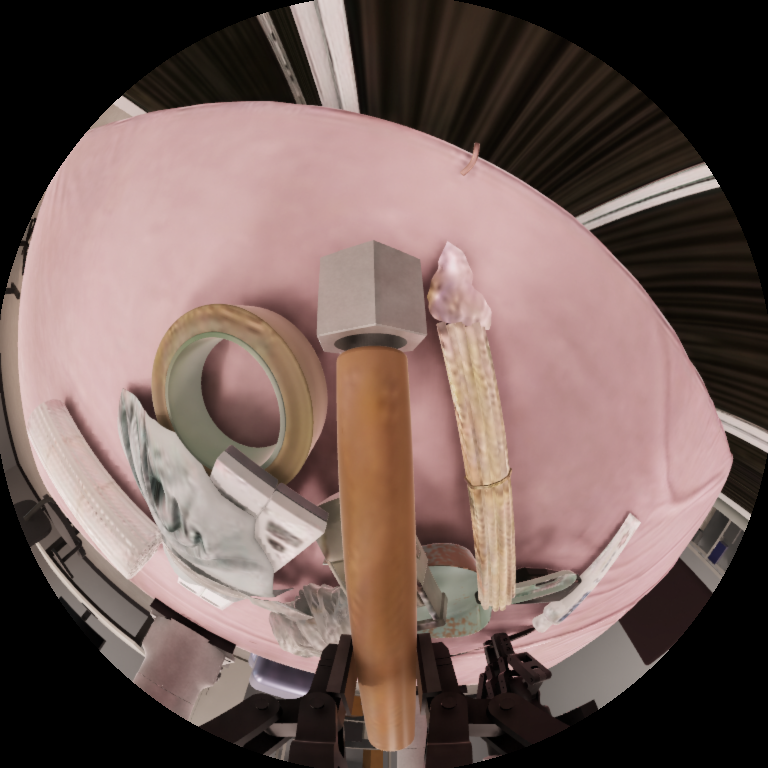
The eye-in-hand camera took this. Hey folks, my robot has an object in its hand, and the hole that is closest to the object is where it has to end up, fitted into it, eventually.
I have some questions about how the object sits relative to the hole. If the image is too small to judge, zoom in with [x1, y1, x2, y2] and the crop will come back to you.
[190, 270, 520, 600]
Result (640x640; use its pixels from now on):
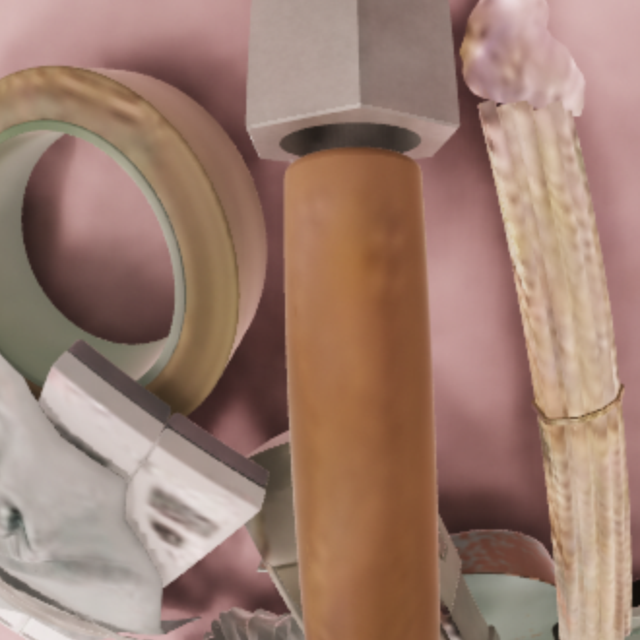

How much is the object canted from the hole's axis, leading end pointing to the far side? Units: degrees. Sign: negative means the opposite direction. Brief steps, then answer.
Leading end at (352, 168)
50 mm back along its center line: (362, 430)
If it were straight, that would be at (361, 424)
The difference has a component of 7.4 px to the near side
At about 1.42 px/mm, that's 7.4 / 1.42 = 5.2 mm
Its back end leans asin(5.2 / 50) = 6° that way, so its leading end points to the far side
So: 6

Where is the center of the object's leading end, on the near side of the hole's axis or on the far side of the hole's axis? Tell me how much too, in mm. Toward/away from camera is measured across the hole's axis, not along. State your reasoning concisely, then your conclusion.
Leading end at (352, 168), hole at (350, 143)
Gap along the axis ≈ 4.4 mm
Pushed straight in, it lands at (352, 146)
Its miss has a component of 2.6 px to the far side
Scale that way ≈ 1.32 px/mm
Offset = 2.6 / 1.32 = 2.0 mm
So: far side, 2.0 mm

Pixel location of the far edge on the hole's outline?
(351, 160)

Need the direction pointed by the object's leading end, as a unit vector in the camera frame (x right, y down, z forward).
[-0.04, -0.97, 0.22]

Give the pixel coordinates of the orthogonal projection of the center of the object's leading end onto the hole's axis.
(351, 166)
